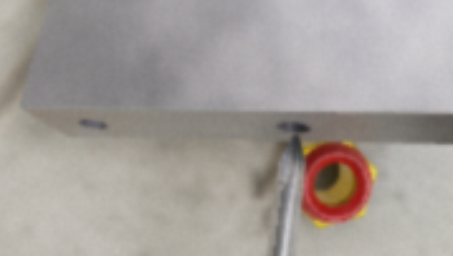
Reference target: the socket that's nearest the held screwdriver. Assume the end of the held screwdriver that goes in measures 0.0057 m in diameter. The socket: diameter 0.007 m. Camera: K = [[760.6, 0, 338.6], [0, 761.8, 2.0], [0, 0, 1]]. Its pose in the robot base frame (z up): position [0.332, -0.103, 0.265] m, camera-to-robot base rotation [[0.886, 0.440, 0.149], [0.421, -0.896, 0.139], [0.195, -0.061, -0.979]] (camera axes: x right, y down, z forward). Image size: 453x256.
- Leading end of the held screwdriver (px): (296, 135)
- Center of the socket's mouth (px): (293, 127)
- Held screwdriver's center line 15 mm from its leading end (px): (286, 209)
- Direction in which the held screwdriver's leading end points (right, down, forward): [0.10, -0.90, 0.43]
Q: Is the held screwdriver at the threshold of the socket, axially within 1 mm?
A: Yes
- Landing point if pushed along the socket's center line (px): (296, 133)
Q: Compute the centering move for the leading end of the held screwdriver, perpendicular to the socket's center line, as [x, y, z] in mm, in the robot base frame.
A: [-1.7, 0.9, 3.3]
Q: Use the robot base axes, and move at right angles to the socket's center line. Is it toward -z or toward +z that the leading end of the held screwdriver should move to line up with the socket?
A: +z
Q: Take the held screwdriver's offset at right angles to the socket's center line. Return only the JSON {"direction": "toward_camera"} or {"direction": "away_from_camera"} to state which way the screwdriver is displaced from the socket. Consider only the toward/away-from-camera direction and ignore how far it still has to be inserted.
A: {"direction": "away_from_camera"}
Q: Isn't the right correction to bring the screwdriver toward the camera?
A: Yes
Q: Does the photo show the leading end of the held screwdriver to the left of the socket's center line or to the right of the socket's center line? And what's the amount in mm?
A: Right, 1 mm
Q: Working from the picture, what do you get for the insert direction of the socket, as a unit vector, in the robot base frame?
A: [-0.26, 0.89, -0.37]
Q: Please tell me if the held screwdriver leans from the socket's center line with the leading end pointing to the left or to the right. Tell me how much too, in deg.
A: Right, 1°
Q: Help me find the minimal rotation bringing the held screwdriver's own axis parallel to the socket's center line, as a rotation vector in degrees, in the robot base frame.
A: [-1, 0, 1]
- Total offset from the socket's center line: 4 mm
